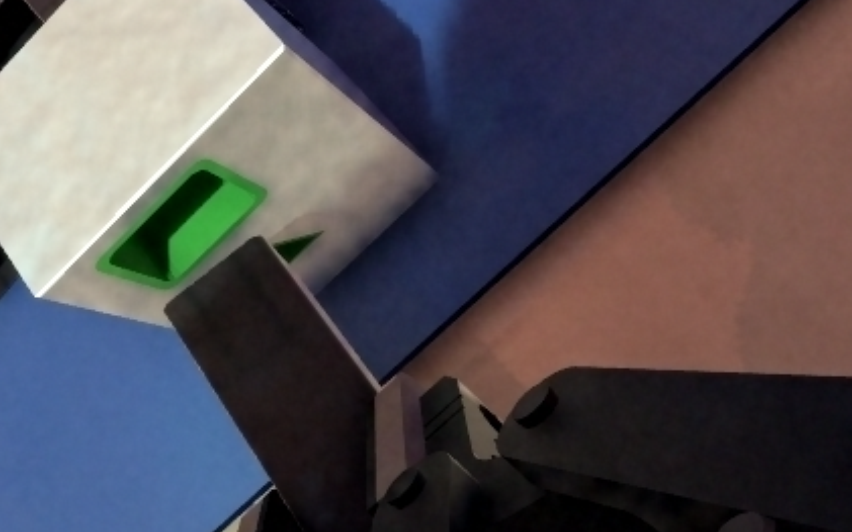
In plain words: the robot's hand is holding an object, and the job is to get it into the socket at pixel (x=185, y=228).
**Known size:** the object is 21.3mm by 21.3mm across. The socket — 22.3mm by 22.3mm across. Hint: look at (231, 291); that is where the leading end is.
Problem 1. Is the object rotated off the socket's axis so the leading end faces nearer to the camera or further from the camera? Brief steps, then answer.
If it were straight, the object would be seen about 66° from end-on
It's seen about 61° from end-on
Its back end leans 66 - 61 = 5° nearer to the camera, so its leading end points further from the camera
Final answer: Further

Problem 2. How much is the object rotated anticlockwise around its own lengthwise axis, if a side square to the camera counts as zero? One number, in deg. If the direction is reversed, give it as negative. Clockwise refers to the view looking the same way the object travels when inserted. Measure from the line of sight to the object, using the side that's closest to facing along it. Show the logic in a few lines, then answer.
Across its leading end, its midline runs from (184, 328) to (279, 254)
Square to the camera, that would run from (181, 325) to (281, 256)
So it's rolled about 6° anticlockwise
Final answer: 6

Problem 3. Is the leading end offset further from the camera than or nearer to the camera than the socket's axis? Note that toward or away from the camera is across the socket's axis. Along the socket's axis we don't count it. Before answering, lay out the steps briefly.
Leading end at (231, 291), socket at (185, 228)
Gap along the axis ≈ 8.8 mm
Pushed straight in, it lands at (204, 255)
Its miss has a component of 32.9 px further from the camera
Scale that way ≈ 2.61 px/mm
Offset = 32.9 / 2.61 = 12.6 mm
Final answer: Further

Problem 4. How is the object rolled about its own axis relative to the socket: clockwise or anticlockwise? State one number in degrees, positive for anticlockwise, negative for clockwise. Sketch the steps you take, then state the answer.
Across its leading end, its midline runs from (184, 328) to (279, 254)
Matched to the socket, that would run from (189, 330) to (274, 250)
So it's rolled about 10° clockwise
Final answer: -10

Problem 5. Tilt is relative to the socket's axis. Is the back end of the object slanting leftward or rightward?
It slants leftward.

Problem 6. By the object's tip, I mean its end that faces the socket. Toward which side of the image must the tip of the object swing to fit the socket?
Left
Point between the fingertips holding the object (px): (370, 506)
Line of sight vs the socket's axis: 62°
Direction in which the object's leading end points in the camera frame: [-0.50, -0.69, 0.53]
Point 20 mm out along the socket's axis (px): (251, 316)
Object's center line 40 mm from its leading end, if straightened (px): (370, 473)
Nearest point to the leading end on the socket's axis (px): (213, 266)
